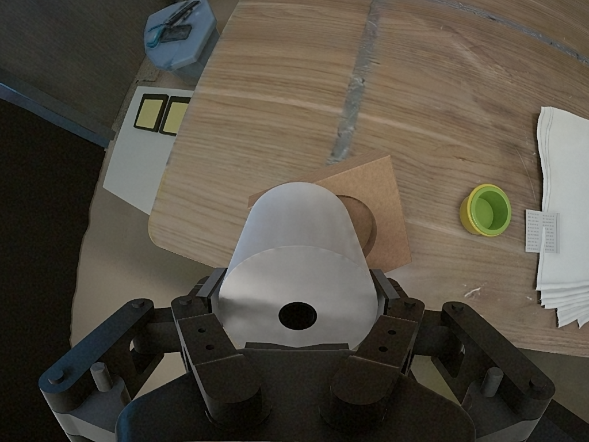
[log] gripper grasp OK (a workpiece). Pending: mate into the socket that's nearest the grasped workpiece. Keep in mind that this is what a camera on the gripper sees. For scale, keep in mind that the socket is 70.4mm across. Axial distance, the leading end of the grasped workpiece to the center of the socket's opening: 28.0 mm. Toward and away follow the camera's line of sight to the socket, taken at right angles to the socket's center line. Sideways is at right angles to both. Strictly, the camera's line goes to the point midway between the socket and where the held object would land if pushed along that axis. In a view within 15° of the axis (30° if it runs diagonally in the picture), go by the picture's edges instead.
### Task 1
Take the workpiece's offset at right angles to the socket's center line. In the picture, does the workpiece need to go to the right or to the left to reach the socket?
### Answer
It needs to go to the right.

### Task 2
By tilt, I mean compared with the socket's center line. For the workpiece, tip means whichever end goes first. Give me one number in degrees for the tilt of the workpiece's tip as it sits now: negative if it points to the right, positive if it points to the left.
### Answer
-6°

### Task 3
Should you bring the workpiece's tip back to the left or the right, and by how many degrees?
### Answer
The left, 6°

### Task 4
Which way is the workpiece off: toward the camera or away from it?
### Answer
Toward the camera, 29.3 mm.

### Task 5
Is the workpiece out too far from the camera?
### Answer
No
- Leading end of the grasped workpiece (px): [299, 232]
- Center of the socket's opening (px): [334, 237]
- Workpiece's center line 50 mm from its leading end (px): [298, 276]
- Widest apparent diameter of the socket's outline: 89 px
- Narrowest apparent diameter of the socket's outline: 77 px
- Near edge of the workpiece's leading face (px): [279, 184]
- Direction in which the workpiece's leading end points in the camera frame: [0.02, -0.41, 0.91]
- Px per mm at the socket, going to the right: 1.3
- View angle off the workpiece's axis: 26°
